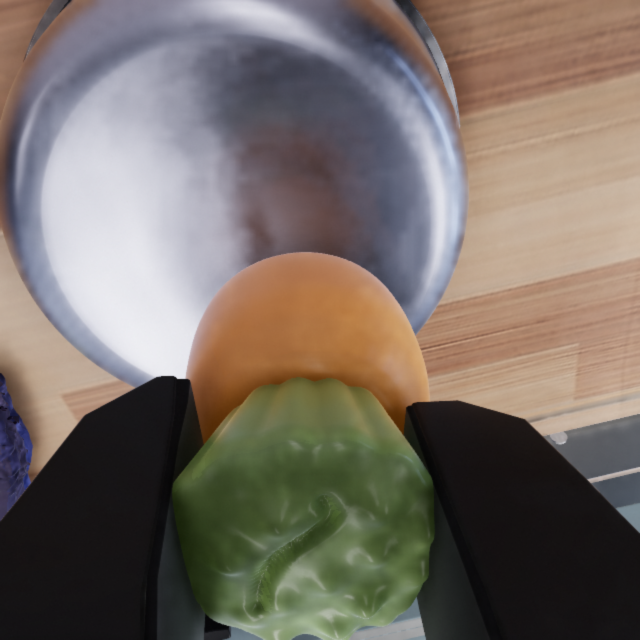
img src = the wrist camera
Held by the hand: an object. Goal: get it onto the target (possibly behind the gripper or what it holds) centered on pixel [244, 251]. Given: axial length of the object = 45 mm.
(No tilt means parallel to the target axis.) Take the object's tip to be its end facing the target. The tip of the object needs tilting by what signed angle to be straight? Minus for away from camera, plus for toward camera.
+4°

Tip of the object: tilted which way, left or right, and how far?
3° to the right

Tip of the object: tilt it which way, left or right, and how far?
3° to the left

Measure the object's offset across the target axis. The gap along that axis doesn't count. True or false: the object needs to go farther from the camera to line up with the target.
False

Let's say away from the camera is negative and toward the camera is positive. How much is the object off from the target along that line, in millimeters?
-9.4 mm

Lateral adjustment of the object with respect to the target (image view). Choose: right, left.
Left

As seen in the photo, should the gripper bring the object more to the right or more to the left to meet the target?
It should bring it more to the left.

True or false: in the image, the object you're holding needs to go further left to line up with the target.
True
